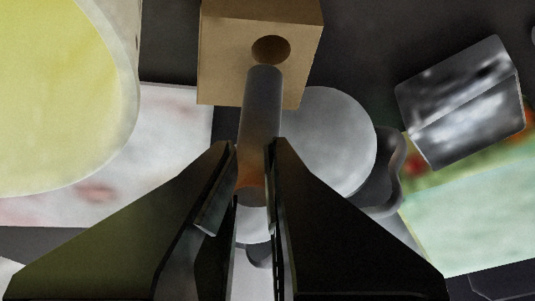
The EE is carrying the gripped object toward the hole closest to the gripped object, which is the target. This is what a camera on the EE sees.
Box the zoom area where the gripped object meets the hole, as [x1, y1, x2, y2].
[130, 0, 360, 230]
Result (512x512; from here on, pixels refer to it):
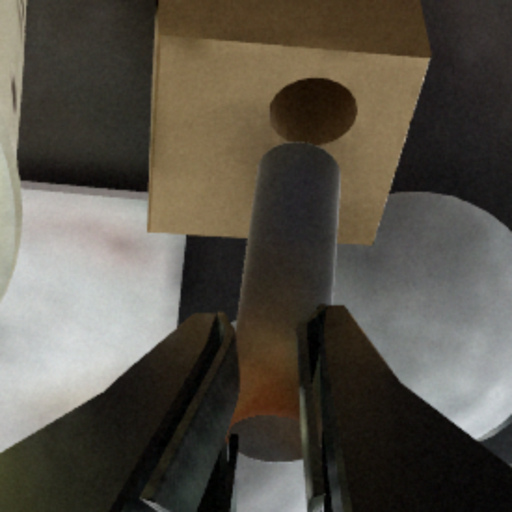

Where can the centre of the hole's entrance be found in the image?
[313, 112]

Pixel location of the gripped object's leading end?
[299, 171]

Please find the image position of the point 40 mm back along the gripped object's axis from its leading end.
[277, 387]

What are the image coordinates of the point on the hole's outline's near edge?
[310, 77]

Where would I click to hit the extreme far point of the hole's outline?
[315, 145]

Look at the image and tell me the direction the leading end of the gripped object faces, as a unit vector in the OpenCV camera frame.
[0.07, -0.80, 0.60]

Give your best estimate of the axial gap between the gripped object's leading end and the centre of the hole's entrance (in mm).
9.6 mm

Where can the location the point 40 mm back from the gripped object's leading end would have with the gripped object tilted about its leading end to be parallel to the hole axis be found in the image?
[317, 389]

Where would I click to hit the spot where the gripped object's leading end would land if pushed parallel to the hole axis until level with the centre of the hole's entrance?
[295, 127]

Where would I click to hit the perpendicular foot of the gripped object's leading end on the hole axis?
[317, 156]

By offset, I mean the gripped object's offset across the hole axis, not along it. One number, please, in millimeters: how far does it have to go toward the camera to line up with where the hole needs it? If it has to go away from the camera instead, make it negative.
+2.7 mm

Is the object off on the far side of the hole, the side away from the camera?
Yes

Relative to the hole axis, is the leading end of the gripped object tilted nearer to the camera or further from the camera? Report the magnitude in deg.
Further, 1 degree

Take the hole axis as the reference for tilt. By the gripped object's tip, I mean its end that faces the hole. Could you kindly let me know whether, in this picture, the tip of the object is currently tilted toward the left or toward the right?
The tip is tilted toward the right.
